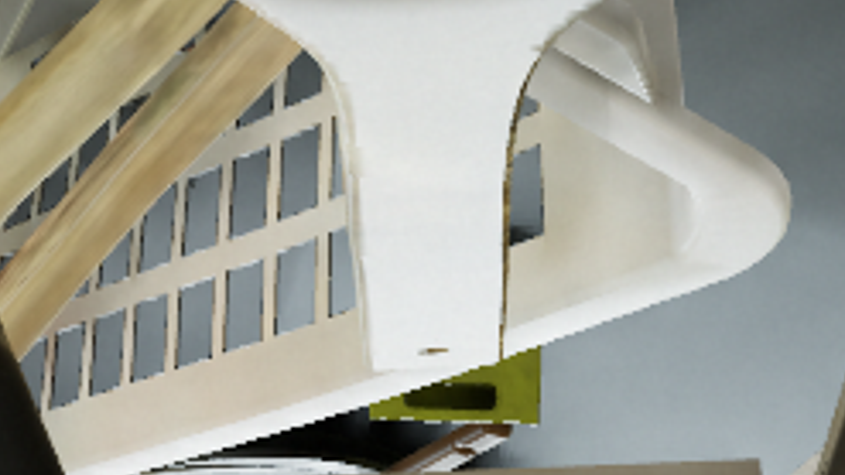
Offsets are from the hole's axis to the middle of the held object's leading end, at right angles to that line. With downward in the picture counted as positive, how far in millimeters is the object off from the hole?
-6 mm
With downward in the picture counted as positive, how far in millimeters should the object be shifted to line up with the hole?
+6 mm
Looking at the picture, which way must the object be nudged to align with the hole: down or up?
Down
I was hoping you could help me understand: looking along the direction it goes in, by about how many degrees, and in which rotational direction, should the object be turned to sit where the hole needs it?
5° clockwise
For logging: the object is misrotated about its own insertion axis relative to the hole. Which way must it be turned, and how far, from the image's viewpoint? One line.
clockwise 5 degrees
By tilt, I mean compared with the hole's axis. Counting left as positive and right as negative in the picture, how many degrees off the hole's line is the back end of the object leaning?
-2°
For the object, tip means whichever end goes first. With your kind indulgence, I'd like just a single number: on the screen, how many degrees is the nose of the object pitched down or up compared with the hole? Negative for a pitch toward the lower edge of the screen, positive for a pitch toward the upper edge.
-8°
